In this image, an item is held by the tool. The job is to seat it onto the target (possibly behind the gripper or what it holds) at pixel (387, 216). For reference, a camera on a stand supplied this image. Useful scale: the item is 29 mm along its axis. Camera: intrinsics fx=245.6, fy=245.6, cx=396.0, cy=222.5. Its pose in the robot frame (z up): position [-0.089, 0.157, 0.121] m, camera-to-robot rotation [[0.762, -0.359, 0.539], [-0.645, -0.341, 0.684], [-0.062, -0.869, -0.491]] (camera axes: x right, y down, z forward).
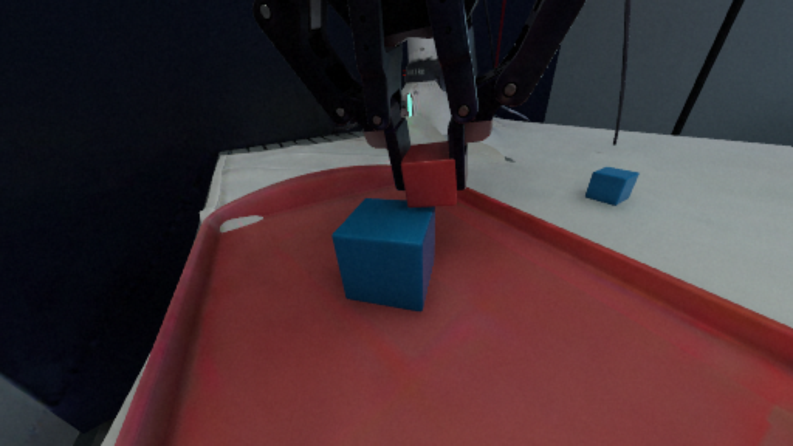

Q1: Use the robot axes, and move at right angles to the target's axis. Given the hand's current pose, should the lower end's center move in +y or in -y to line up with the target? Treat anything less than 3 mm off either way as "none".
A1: +y

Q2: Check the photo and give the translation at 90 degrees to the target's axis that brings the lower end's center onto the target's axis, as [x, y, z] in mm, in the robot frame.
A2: [-32.5, 6.1, 0.0]

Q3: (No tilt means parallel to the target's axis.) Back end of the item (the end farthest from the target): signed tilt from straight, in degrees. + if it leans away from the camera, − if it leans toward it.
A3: -7°

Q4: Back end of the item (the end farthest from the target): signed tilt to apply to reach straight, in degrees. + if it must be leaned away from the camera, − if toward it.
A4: 7°

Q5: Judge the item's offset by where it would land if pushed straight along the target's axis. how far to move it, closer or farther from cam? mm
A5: closer, 17 mm

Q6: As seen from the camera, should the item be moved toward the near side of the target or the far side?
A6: near

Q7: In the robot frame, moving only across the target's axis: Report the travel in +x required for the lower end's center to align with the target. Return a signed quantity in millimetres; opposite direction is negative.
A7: -33

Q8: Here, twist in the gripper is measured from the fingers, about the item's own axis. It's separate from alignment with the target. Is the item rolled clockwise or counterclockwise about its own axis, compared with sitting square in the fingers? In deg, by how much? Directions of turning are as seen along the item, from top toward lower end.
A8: Counterclockwise, 8 degrees

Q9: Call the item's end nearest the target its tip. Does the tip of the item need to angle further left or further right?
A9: Further left

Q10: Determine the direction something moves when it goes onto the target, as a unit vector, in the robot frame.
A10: [0.00, 0.00, -1.00]

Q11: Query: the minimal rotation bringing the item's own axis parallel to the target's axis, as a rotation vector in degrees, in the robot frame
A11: [-1, 9, 0]

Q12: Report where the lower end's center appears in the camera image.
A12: (432, 195)

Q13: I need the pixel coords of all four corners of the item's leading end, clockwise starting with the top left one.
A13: (412, 185), (455, 182), (457, 206), (407, 209)

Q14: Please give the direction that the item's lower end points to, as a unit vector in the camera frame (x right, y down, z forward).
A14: [0.17, 0.80, 0.58]

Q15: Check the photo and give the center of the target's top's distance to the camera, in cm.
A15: 14.6 cm

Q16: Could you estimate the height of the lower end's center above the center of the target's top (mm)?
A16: 5 mm

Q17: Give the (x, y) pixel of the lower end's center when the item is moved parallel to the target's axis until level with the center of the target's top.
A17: (432, 201)
